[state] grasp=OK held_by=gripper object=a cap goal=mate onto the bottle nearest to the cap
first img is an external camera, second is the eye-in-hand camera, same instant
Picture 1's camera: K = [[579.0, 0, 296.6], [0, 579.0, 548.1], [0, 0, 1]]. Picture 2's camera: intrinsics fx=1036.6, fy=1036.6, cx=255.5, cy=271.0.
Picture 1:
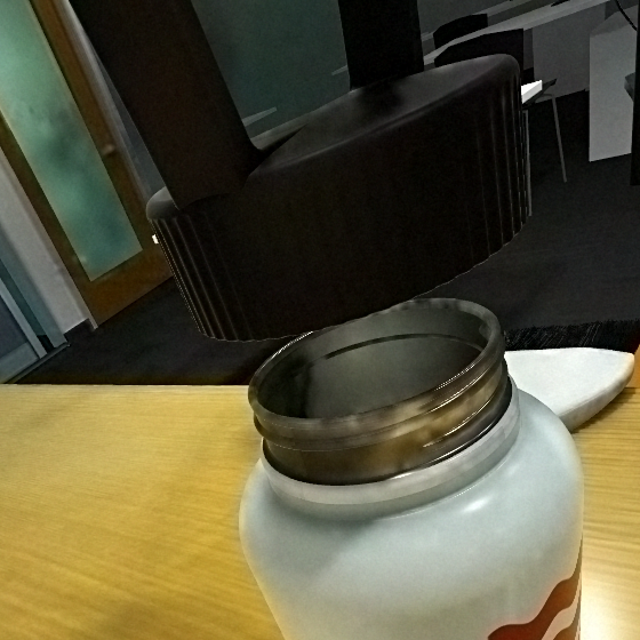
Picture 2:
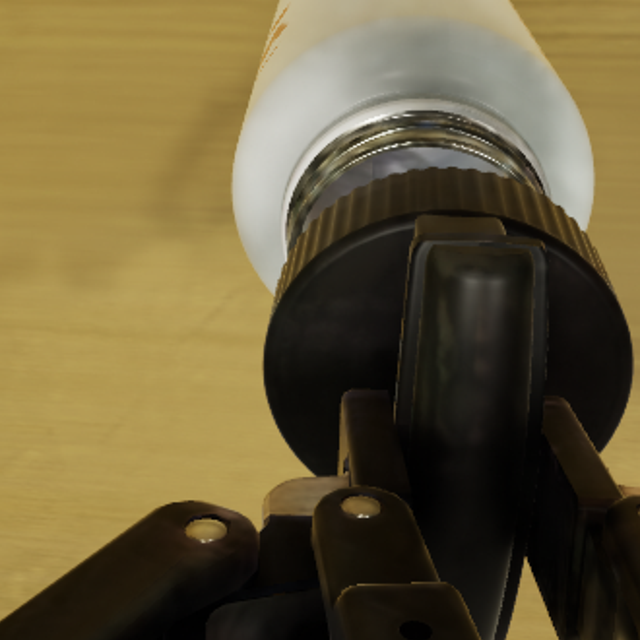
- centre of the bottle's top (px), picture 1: [366, 352]
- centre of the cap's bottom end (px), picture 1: [350, 263]
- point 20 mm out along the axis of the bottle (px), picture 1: [344, 262]
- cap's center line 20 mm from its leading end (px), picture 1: [321, 150]
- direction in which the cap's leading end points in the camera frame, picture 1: [0.32, 0.73, 0.60]
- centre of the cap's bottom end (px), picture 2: [438, 320]
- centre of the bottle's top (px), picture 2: [419, 264]
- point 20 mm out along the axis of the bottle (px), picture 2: [424, 307]
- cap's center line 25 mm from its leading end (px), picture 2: [444, 387]
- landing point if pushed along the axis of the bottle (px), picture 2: [432, 275]
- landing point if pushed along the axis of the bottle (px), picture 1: [372, 357]
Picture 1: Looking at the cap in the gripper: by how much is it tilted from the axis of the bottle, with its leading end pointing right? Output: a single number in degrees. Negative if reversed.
+1
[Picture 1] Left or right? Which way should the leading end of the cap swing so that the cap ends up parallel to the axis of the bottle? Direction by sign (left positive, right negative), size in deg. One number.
+1
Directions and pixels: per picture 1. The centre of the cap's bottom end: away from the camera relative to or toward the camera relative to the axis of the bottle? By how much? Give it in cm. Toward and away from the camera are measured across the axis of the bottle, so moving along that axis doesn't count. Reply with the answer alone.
0.37 cm toward
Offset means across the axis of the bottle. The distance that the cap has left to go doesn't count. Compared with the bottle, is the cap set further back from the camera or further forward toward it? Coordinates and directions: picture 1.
Further forward
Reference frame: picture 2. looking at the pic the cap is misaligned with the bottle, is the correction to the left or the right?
to the left
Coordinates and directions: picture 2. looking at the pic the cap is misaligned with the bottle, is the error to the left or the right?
to the right
